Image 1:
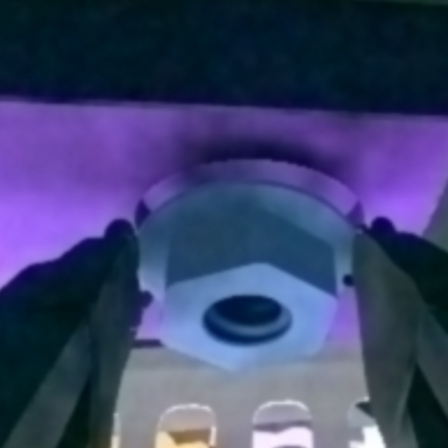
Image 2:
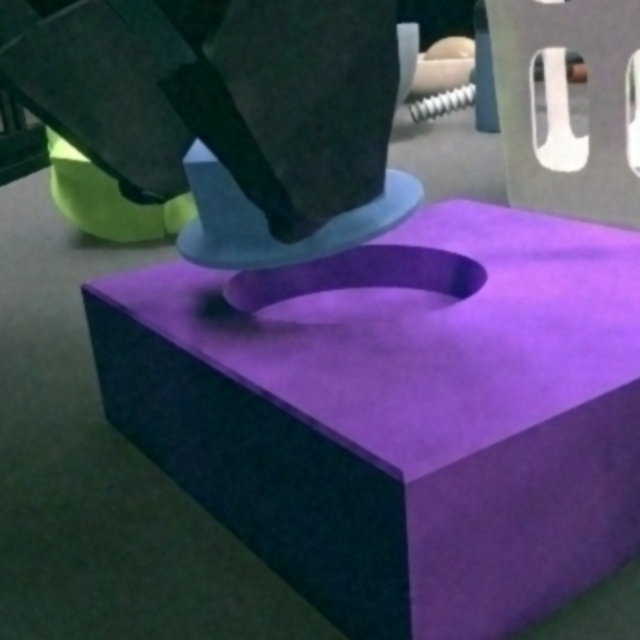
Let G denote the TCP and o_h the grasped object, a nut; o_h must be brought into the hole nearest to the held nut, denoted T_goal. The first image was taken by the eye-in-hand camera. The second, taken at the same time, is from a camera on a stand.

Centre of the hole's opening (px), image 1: [251, 226]
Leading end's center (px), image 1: [247, 254]
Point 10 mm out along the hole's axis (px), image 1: [250, 278]
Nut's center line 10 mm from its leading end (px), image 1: [247, 307]
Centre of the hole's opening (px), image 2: [355, 278]
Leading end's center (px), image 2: [302, 220]
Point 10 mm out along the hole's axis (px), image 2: [351, 211]
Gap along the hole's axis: 10.5 mm
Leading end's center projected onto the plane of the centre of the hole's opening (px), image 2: [308, 293]
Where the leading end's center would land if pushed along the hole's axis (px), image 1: [248, 197]
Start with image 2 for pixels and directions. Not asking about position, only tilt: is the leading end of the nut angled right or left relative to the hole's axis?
Right
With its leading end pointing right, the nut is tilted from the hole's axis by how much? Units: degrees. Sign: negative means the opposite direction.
8.4
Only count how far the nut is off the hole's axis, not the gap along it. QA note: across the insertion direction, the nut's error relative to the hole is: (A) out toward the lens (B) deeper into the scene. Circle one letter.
A
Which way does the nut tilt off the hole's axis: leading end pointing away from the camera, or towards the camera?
Away
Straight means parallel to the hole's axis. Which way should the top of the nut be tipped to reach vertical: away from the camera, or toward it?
away
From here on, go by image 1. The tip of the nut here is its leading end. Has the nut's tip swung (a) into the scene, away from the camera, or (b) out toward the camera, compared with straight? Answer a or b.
a
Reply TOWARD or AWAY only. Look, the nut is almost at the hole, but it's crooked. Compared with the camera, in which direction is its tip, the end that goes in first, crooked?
AWAY
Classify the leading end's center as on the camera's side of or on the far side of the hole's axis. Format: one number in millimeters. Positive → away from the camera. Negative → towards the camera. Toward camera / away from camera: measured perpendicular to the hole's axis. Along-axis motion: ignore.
-8.9
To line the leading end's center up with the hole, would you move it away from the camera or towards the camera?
Away
